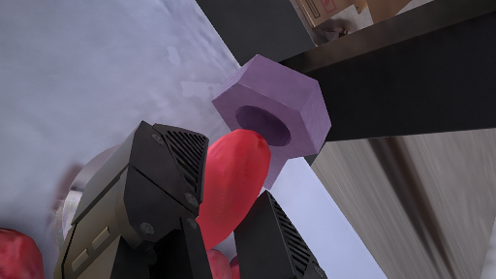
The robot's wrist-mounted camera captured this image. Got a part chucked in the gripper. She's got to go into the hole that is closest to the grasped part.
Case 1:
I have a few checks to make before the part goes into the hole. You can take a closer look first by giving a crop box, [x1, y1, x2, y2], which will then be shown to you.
[170, 50, 360, 240]
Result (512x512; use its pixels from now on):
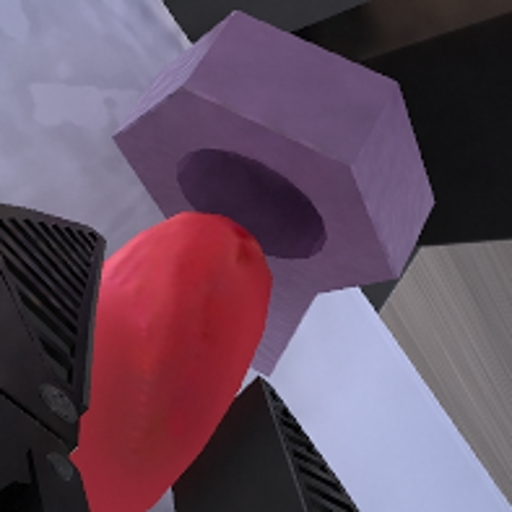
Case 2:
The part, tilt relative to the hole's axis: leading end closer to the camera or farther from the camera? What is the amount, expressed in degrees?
Closer, 13°
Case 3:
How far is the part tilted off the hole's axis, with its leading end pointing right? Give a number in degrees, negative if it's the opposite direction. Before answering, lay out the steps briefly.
Leading end at (239, 230)
50 mm back along its center line: (86, 433)
If it were straight, that would be at (111, 446)
The difference has a component of 28.5 px left
At about 5.43 px/mm, that's 28.5 / 5.43 = 5.2 mm
Its rear end leans asin(5.2 / 50) = 6° that way, so its leading end points right
Answer: 6
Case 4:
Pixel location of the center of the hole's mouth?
(249, 207)
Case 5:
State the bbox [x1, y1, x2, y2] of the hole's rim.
[177, 149, 325, 259]
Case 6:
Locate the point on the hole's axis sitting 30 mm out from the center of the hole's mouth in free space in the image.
(178, 325)
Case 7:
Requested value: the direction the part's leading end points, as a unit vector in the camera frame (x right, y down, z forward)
[0.59, -0.78, 0.22]
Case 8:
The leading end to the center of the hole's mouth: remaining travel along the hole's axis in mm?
5.8 mm
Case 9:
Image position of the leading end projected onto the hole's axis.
(236, 228)
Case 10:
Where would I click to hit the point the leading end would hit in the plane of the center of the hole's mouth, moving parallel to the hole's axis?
(252, 209)
